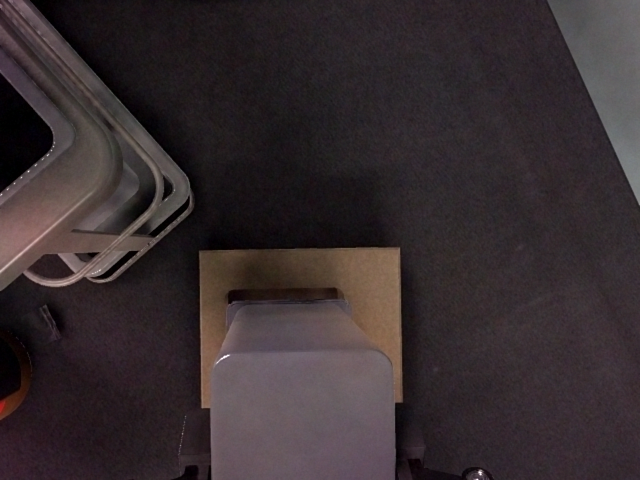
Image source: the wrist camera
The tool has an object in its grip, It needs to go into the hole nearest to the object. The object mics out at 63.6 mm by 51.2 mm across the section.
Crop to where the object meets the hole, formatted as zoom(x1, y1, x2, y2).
zoom(110, 160, 430, 480)
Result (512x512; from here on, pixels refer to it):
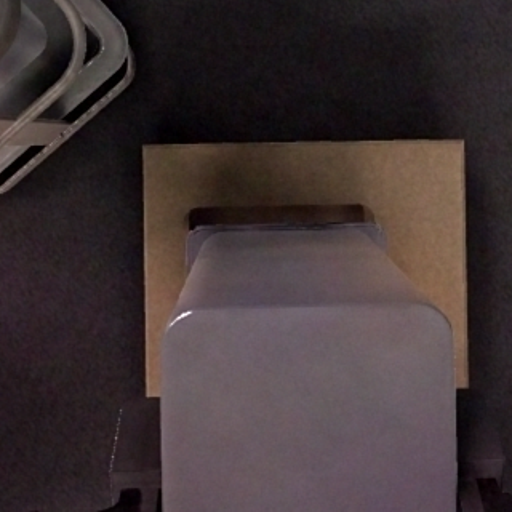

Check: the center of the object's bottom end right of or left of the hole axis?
right

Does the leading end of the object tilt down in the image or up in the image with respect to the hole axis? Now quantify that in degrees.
0.0°

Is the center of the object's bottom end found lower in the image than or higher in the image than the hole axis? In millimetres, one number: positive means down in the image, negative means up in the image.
2.3

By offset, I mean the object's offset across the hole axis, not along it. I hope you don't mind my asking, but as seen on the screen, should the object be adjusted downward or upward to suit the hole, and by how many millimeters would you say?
Upward, 2.3 mm
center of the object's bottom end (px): [288, 347]
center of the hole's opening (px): [281, 324]
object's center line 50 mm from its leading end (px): [295, 393]
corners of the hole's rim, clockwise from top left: [182, 207], [374, 203], [378, 439], [186, 446]
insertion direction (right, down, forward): [-0.08, 0.01, 1.00]
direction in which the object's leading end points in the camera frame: [-0.07, 0.01, 1.00]
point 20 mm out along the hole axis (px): [283, 337]

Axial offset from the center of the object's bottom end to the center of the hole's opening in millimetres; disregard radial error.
Unclear when looking along the axis: probably 11 to 42 mm. A look from the side would settle it.
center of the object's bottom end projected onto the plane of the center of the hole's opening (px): [285, 332]
